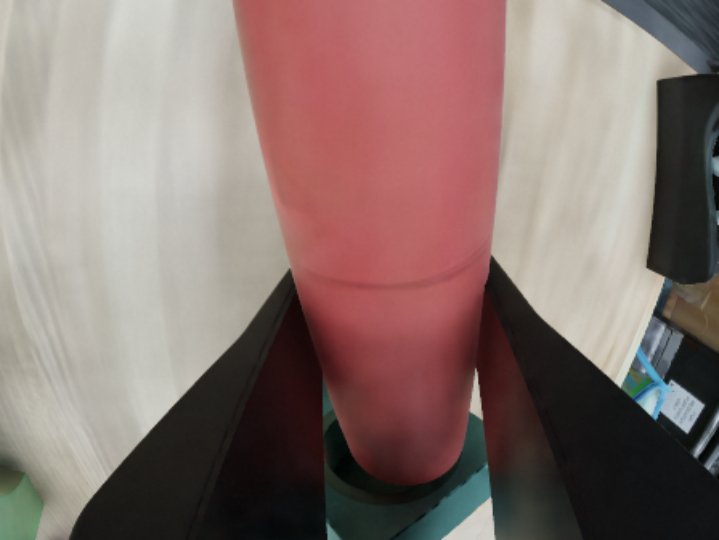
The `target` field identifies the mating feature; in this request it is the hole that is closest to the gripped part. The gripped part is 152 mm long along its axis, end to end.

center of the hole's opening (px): (384, 443)
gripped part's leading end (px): (405, 433)
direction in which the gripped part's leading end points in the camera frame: [0.04, 0.77, 0.64]
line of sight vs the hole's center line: 40°
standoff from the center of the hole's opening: 9 mm
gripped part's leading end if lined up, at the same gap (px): (381, 427)
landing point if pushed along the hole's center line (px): (406, 449)

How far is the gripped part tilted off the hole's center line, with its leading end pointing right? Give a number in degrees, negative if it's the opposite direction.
1

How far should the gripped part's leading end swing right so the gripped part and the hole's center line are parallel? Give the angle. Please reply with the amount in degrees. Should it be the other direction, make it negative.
-1

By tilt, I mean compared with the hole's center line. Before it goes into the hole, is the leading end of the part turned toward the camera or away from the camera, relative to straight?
away

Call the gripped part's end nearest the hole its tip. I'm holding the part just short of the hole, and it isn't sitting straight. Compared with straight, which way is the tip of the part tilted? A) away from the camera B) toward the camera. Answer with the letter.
A

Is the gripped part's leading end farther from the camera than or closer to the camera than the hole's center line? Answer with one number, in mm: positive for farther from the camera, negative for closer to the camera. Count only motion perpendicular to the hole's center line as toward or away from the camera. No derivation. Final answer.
-4
